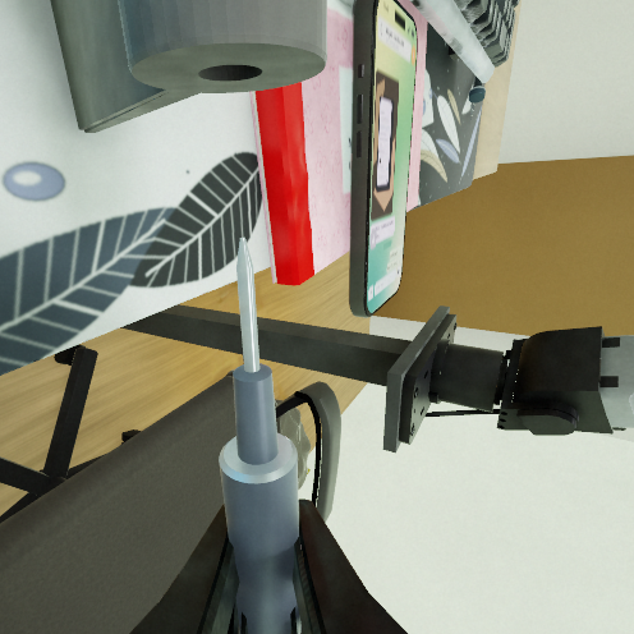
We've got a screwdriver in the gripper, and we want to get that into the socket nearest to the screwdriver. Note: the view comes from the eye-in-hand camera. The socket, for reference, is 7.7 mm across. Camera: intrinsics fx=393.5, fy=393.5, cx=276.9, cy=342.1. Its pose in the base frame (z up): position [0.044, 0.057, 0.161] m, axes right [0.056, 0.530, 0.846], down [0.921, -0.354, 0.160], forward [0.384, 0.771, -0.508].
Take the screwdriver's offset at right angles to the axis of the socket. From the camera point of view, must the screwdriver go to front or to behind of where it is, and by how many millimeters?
To behind, 1.7 mm

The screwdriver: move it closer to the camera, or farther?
Farther

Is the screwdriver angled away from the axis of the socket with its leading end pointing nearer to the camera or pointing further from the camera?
Nearer

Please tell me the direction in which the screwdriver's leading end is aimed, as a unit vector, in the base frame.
[-1.00, -0.02, 0.03]

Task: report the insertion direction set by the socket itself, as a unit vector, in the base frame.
[-1.00, 0.00, 0.00]

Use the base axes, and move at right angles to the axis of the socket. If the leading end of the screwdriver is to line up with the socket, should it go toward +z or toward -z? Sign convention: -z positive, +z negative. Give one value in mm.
0.8

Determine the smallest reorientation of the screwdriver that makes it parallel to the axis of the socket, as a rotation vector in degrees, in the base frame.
[0, -2, -1]

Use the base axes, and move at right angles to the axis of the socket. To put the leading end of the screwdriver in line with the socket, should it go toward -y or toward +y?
+y

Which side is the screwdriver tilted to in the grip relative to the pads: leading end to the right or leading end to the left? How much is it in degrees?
0 deg

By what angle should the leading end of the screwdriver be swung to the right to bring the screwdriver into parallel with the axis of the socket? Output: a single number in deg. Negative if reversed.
-1

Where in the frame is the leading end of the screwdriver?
(242, 237)

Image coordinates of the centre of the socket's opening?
(230, 73)

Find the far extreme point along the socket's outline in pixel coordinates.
(231, 81)

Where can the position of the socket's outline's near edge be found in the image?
(229, 64)

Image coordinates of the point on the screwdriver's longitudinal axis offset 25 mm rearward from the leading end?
(254, 396)

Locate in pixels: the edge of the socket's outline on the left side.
(198, 74)

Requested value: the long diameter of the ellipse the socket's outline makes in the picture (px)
64 px

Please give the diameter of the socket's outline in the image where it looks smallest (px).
16 px

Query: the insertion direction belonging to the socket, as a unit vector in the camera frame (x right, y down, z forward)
[-0.06, -0.92, -0.38]

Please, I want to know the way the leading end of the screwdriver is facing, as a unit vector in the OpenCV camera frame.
[-0.04, -0.91, -0.41]

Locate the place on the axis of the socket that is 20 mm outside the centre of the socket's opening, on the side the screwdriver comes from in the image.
(245, 243)

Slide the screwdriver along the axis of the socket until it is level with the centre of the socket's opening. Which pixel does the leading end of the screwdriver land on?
(228, 69)
